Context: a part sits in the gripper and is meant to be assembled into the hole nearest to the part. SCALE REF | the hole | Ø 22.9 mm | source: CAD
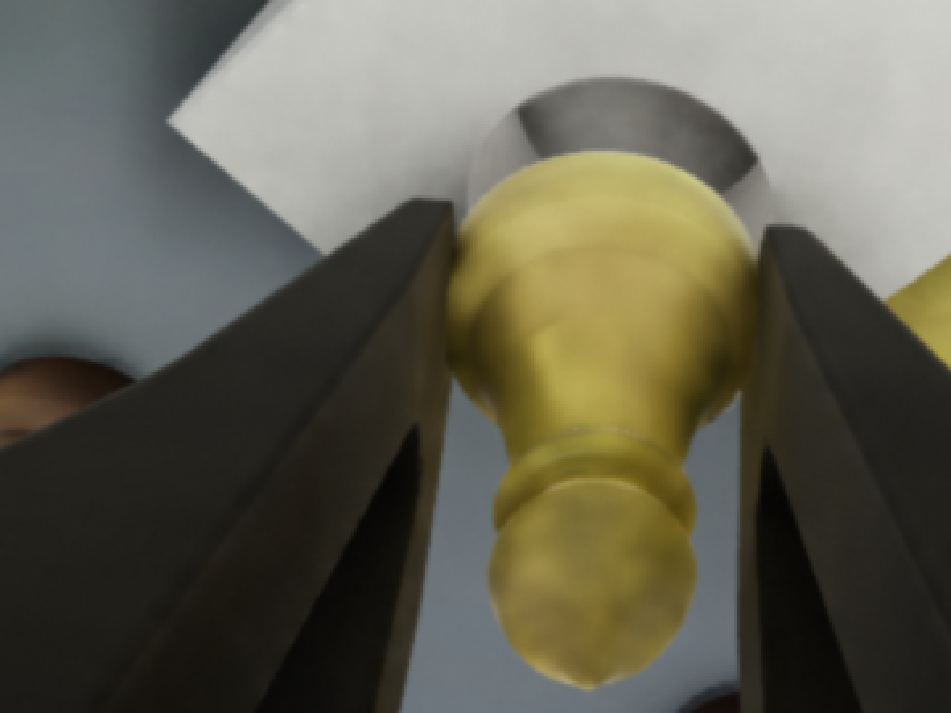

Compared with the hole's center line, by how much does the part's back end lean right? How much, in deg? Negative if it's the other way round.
+6
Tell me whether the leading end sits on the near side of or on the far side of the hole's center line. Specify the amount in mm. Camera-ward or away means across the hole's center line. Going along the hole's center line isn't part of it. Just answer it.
0 mm
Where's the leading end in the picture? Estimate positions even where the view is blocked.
(603, 284)
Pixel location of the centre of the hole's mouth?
(620, 216)
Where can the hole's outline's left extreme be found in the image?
(467, 184)
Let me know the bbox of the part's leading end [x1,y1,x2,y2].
[444, 146, 760, 409]
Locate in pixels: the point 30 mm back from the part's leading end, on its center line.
(591, 613)
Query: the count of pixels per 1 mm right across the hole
13.5
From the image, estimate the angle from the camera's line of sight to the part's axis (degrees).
33°
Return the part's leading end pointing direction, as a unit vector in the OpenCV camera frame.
[-0.06, -0.49, 0.87]
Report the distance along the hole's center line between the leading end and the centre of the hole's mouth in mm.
10 mm
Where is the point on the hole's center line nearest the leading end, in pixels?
(604, 290)
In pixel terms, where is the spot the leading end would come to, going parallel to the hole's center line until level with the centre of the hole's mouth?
(619, 211)
